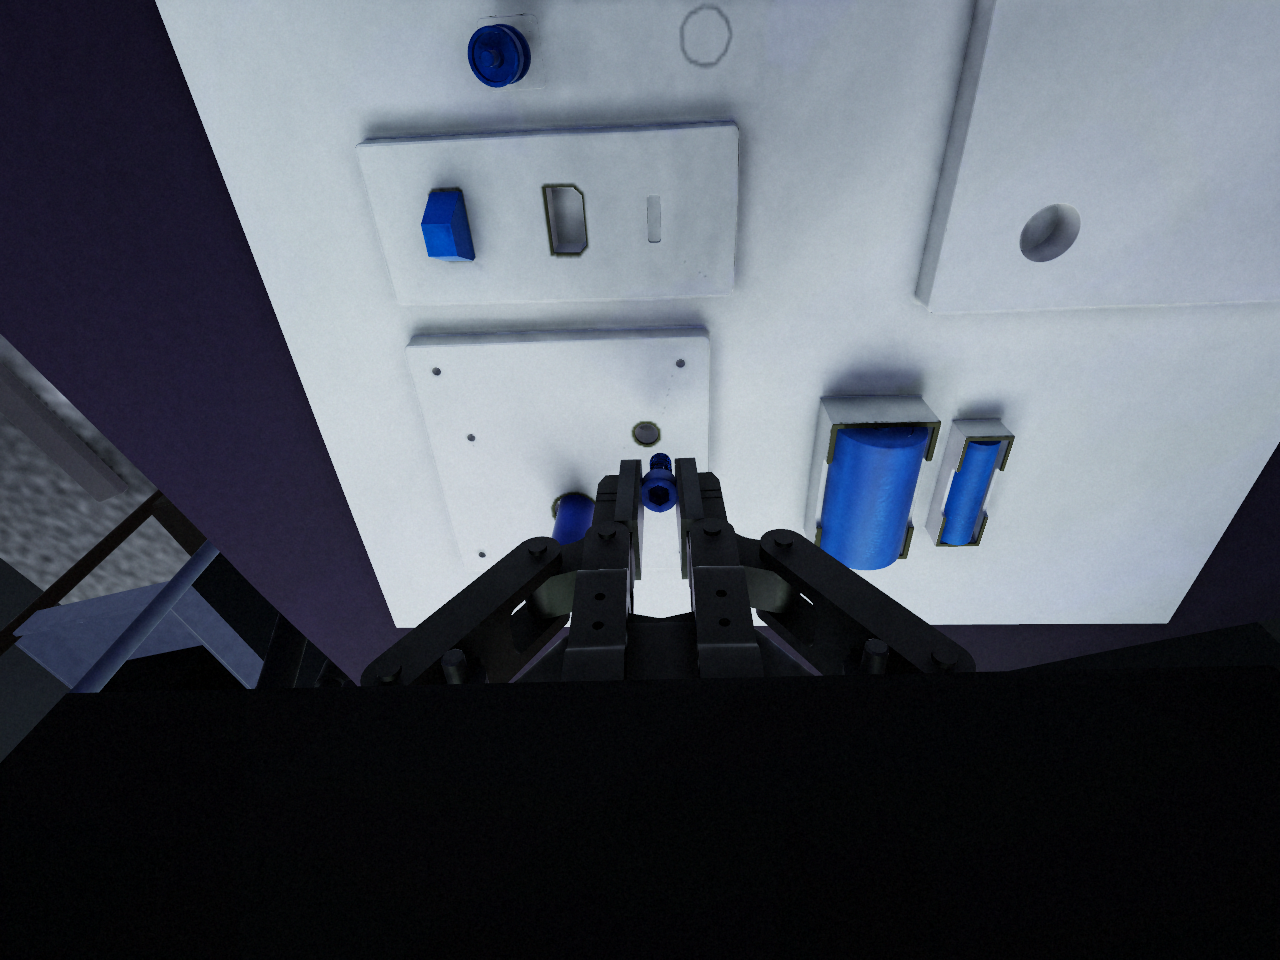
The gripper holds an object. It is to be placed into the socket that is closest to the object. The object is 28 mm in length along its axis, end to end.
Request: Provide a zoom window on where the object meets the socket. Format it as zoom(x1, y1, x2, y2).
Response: zoom(560, 390, 720, 550)
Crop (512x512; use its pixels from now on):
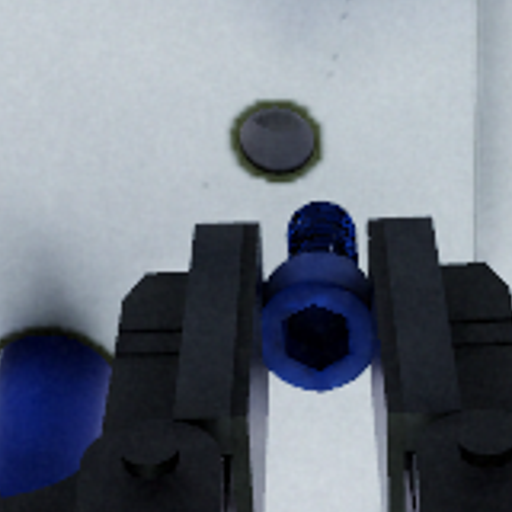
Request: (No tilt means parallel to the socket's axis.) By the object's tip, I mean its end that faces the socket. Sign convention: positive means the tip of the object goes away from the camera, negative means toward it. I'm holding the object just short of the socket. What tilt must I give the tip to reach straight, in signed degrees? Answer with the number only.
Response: -11
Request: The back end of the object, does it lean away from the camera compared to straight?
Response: No
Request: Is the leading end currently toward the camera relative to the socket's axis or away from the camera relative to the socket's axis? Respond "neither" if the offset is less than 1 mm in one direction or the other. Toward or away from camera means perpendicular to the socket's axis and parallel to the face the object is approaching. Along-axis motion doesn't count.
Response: neither
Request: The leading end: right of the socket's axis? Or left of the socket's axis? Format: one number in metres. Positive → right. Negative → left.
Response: 0.006
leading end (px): [321, 231]
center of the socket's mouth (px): [277, 141]
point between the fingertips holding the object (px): [317, 332]
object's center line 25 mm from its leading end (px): [317, 323]
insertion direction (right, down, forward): [0.04, -0.57, 0.82]
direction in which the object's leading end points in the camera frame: [0.04, -0.41, 0.91]
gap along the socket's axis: 0.020 m
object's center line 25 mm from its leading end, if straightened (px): [319, 364]
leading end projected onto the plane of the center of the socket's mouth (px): [323, 140]
